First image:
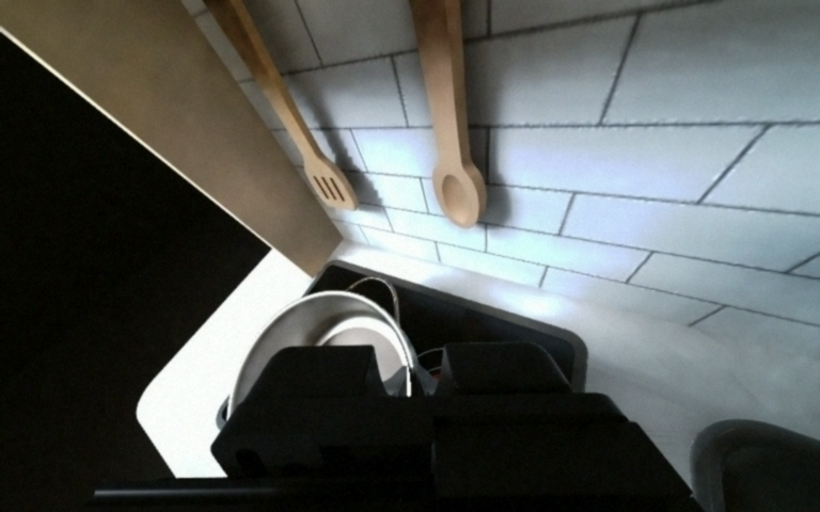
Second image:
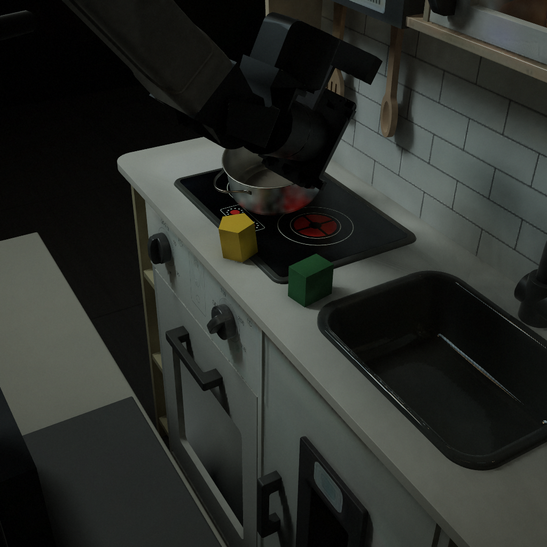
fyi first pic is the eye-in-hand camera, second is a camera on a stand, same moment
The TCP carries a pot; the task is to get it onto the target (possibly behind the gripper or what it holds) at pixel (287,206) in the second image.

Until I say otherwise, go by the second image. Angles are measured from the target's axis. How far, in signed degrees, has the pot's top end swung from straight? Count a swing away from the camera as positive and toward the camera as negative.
-12.3°

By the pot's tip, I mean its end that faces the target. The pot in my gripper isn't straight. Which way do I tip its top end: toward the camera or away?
Away from the camera.

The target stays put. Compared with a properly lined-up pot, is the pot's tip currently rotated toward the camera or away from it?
The tip is rotated 12.3° away from the camera.

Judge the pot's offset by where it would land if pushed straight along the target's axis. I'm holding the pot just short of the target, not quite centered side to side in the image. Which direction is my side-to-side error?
Leftward.

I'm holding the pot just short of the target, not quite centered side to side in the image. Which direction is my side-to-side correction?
Rightward.

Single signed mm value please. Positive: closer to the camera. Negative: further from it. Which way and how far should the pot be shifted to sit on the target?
6.1

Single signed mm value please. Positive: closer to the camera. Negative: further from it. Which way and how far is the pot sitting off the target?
-6.1

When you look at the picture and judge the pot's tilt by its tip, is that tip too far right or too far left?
The tip is too far right.

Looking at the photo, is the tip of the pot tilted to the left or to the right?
To the right.

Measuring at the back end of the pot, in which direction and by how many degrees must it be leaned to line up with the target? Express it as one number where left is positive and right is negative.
-5.5°
